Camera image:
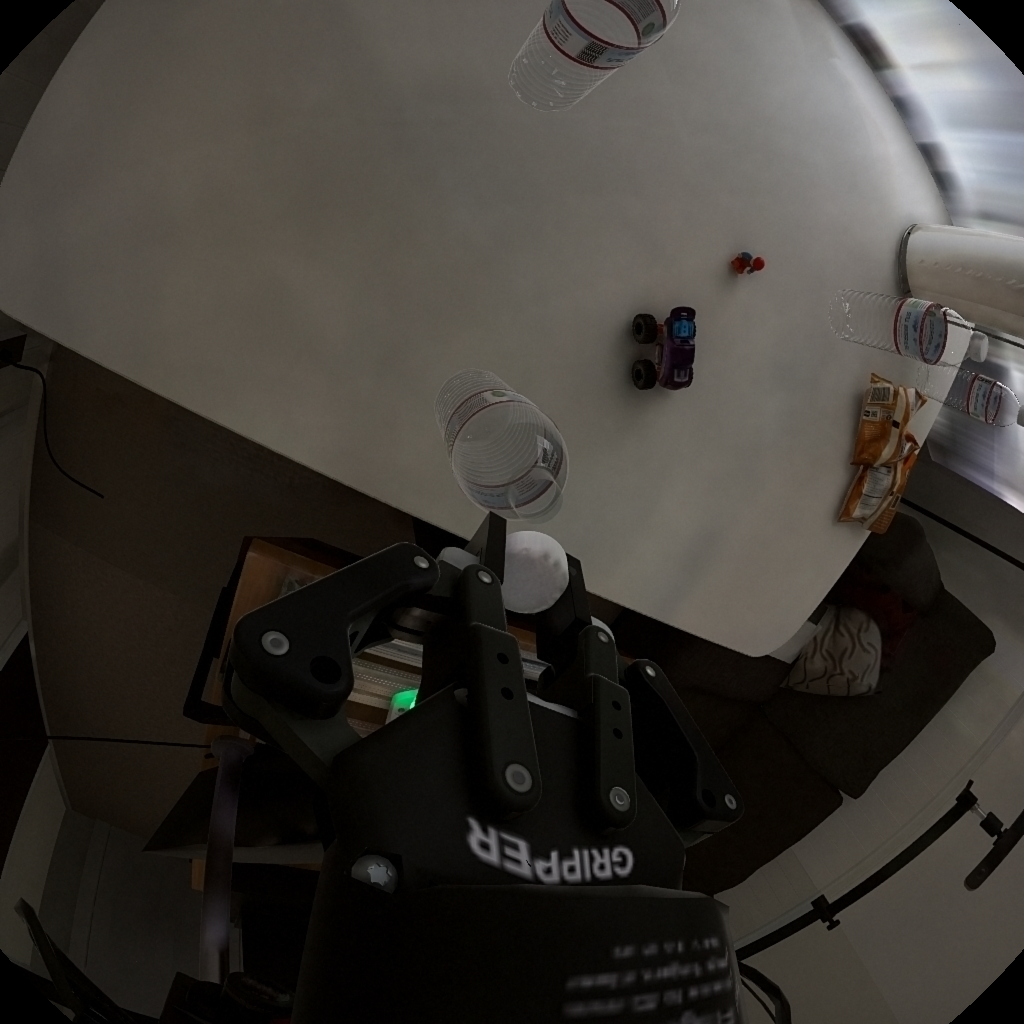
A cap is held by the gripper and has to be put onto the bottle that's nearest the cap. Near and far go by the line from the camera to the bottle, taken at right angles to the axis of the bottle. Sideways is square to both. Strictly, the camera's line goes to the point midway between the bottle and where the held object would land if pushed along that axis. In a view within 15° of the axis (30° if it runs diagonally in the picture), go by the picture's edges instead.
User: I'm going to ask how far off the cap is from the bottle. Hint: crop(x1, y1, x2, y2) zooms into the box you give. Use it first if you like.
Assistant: crop(420, 420, 670, 670)
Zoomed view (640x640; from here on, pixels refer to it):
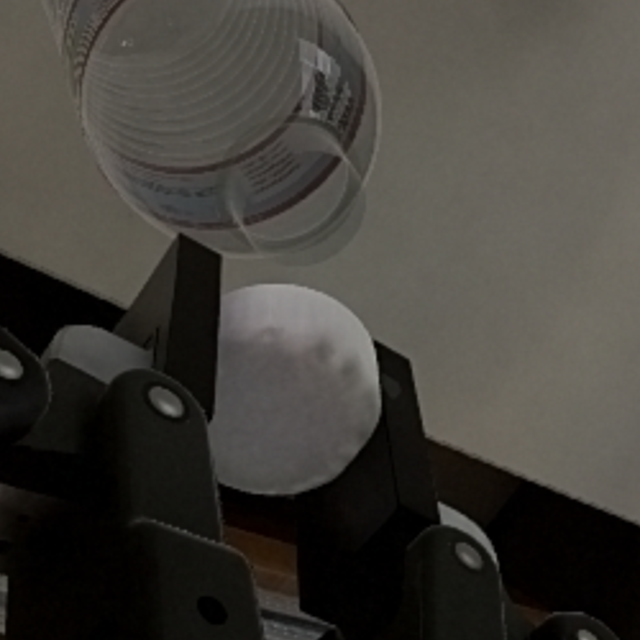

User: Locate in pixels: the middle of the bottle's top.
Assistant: [305, 210]

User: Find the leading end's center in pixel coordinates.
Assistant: [274, 370]

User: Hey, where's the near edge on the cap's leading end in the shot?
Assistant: [227, 291]

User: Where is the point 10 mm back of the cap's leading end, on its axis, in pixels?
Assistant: [275, 413]

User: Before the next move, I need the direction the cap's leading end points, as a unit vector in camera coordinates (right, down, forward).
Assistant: [0.01, -0.46, 0.89]

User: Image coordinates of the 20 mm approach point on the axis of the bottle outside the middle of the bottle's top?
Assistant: [342, 264]

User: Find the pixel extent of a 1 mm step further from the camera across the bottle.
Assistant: 4.9

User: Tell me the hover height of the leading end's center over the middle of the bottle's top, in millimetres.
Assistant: 45.6 mm

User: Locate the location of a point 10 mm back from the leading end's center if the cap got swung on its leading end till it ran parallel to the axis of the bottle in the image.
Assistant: [294, 411]

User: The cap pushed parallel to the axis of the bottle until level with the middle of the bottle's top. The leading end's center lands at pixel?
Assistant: [202, 224]

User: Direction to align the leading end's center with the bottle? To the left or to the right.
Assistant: Right

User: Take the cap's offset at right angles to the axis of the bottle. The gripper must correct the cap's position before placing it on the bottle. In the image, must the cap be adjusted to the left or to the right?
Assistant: To the right

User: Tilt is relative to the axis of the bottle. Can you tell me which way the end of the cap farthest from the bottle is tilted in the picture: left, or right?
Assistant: Left

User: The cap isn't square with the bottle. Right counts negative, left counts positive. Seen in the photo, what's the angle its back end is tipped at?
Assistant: 13°
